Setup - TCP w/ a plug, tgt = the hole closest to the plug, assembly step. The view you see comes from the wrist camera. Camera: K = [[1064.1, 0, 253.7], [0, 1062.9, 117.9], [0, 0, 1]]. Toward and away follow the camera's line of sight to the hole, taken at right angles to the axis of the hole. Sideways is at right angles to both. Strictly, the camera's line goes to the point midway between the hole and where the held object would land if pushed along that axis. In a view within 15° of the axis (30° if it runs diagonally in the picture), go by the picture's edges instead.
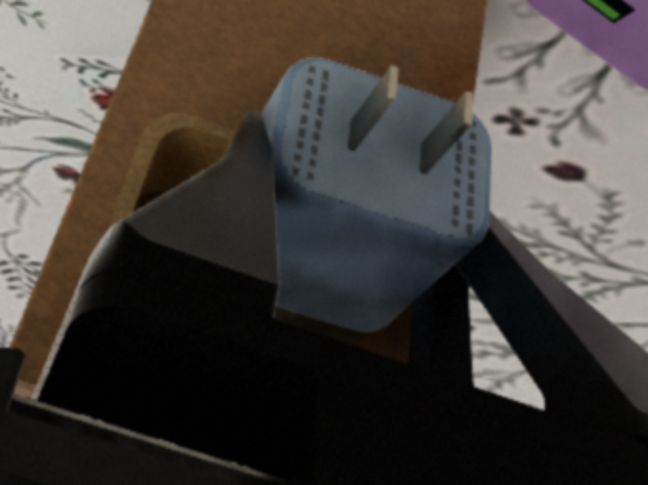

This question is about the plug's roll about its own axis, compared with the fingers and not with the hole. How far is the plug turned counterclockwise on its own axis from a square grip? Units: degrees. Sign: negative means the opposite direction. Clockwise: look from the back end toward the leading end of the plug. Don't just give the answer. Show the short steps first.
Across its leading end, its midline runs from [211, 219] to [395, 276]
Square in the fingers, that would run from [212, 215] to [395, 280]
So it's rolled about 2° counterclockwise
=> 2
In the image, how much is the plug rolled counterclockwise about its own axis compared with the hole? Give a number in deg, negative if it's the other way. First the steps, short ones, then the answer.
Across its leading end, its midline runs from [211, 219] to [395, 276]
Matched to the hole, that would run from [213, 212] to [394, 283]
So it's rolled about 5° counterclockwise
=> 5
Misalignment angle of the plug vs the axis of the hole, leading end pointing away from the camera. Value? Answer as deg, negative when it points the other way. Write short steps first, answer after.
If it were straight, the plug would be seen about 33° from end-on
It's seen about 34° from end-on
Its back end leans 34 - 33 = 1° away from the camera, so its leading end points towards the camera
=> -1
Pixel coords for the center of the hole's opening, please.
[240, 212]
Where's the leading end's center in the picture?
[305, 248]
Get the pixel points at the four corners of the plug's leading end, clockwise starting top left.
[224, 157], [401, 213], [389, 344], [197, 287]
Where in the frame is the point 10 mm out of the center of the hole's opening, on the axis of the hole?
[256, 188]
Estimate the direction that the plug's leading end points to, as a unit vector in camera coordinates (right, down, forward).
[-0.31, 0.53, 0.79]
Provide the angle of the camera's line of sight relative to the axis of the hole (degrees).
33°
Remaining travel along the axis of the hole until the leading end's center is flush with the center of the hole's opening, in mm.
0.4 mm
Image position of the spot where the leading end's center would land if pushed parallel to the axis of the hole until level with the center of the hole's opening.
[304, 249]
